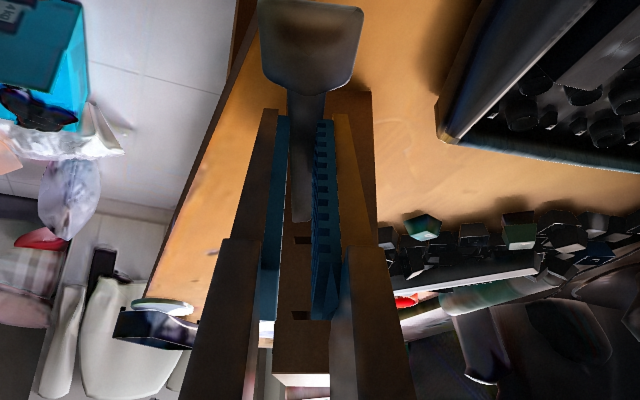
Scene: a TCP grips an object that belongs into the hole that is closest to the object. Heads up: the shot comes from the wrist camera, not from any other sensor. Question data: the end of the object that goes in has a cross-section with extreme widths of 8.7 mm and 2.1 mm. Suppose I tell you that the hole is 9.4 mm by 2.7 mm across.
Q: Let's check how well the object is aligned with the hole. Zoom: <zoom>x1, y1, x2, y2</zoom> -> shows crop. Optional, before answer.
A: <zoom>240, 110, 430, 300</zoom>
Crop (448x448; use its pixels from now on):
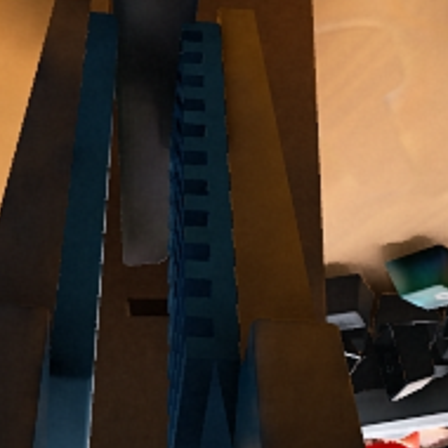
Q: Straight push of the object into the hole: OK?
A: Not yet. Swing the object's tail end 8 deg left and 25 deg to the near side, pivoting on its leading end. Move the object 1.1 mm right and 2.8 mm to the far side. Then slide it straight in.
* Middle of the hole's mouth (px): (159, 307)
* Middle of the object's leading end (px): (144, 262)
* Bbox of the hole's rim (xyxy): [125, 298, 193, 316]
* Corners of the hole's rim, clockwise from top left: (126, 298), (193, 298), (192, 316), (125, 316)
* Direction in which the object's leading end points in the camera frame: [-0.07, 0.79, 0.61]
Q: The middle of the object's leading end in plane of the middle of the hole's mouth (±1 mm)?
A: No
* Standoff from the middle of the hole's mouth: 22.7 mm
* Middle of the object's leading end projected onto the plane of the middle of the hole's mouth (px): (154, 327)
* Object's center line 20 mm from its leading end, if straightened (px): (133, 186)
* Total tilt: 27 deg
